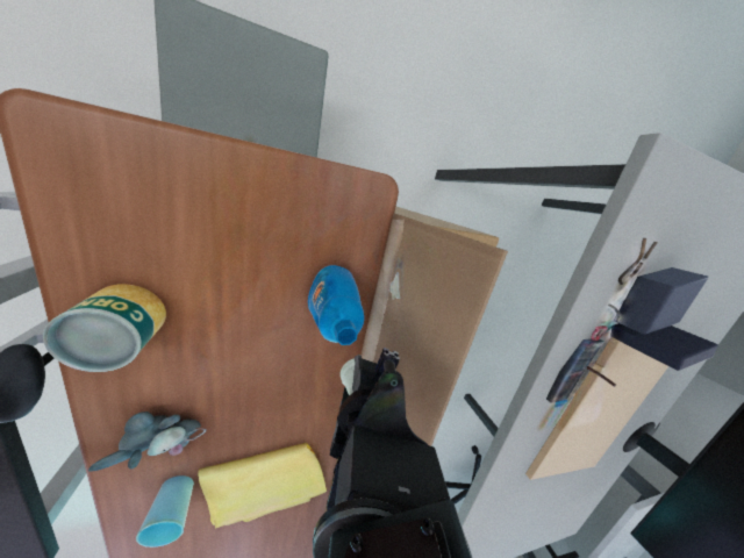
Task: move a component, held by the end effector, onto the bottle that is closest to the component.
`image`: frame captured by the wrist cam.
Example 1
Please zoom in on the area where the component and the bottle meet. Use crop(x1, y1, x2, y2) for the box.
crop(300, 290, 420, 410)
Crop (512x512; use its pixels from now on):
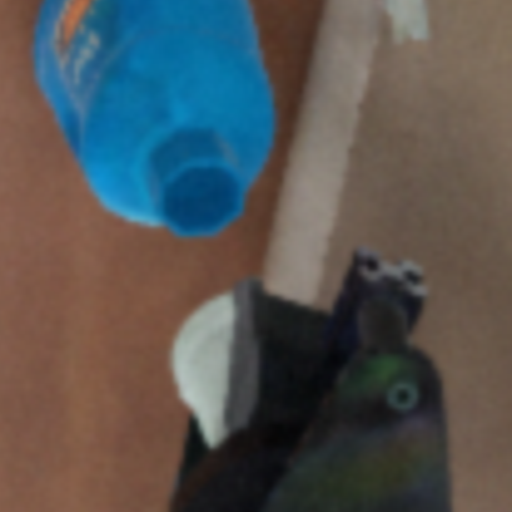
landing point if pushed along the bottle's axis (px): x=205, y=249
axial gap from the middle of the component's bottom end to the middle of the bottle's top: 30.5 mm
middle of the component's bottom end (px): x=237, y=345
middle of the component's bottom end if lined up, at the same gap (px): x=233, y=289
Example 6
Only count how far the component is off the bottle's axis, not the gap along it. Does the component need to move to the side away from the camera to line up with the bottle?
No
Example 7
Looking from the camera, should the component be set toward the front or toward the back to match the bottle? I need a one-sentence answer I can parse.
It should be set toward the front.
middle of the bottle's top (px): x=201, y=198
